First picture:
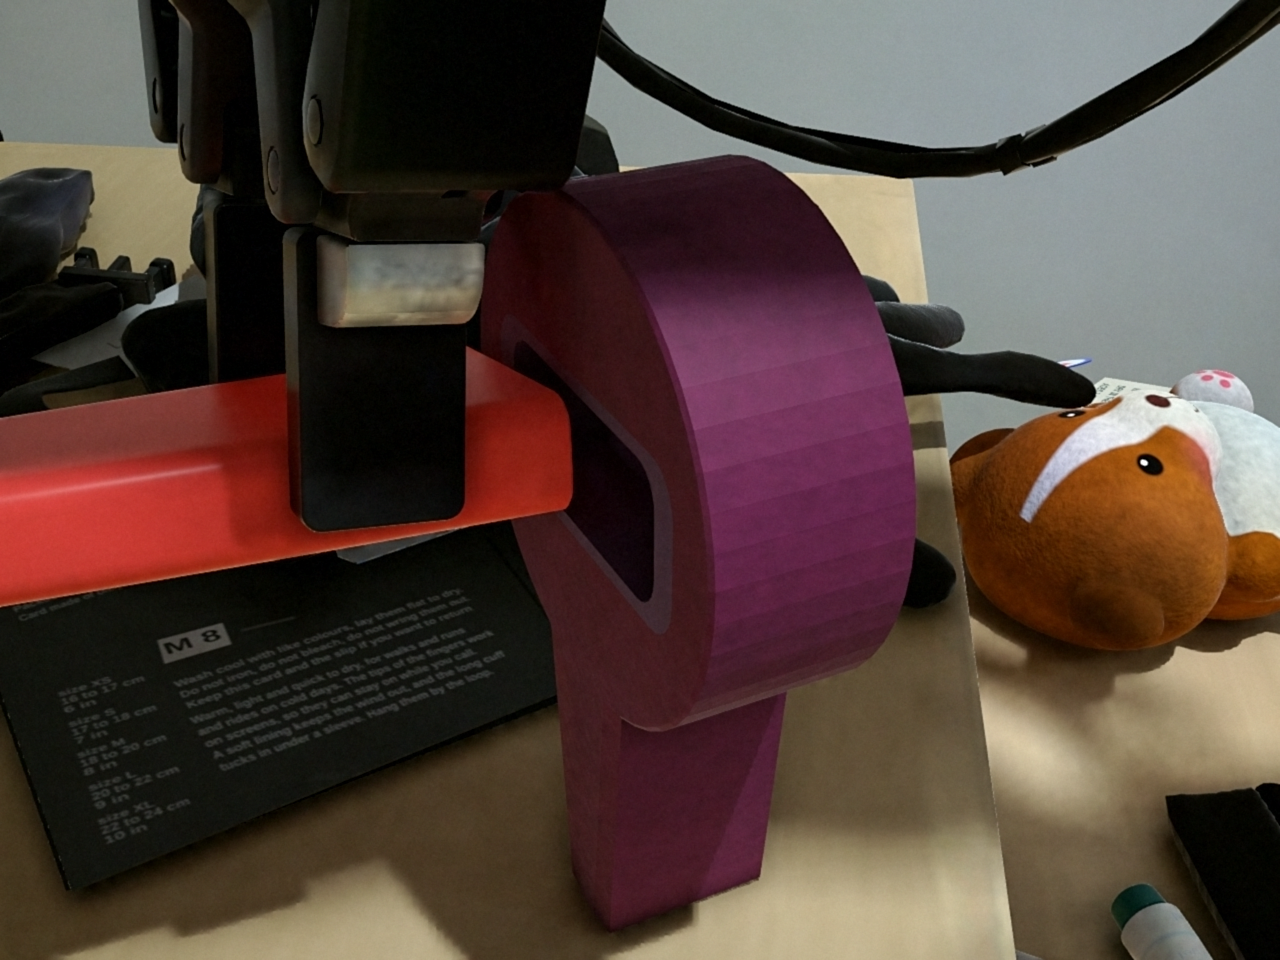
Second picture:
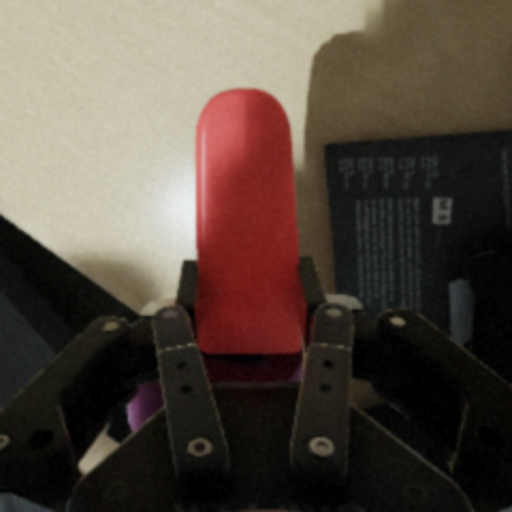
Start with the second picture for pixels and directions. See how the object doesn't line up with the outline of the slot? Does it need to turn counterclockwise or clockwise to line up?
clockwise

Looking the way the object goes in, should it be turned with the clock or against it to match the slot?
With it

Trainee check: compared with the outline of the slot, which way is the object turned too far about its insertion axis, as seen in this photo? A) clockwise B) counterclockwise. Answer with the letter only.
B

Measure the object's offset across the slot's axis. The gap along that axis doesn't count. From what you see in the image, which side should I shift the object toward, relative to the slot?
The left

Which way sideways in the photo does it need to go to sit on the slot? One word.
left

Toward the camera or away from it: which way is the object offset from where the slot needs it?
Toward

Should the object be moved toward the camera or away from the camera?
away from the camera

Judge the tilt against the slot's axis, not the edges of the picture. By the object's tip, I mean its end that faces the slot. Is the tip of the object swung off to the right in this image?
Yes.

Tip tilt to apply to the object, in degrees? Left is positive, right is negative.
+2°

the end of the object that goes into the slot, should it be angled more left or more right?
left

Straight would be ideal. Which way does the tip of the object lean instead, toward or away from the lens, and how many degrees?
Away from the lens, 4°

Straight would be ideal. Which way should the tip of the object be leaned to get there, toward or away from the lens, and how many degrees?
Toward the lens, 4°
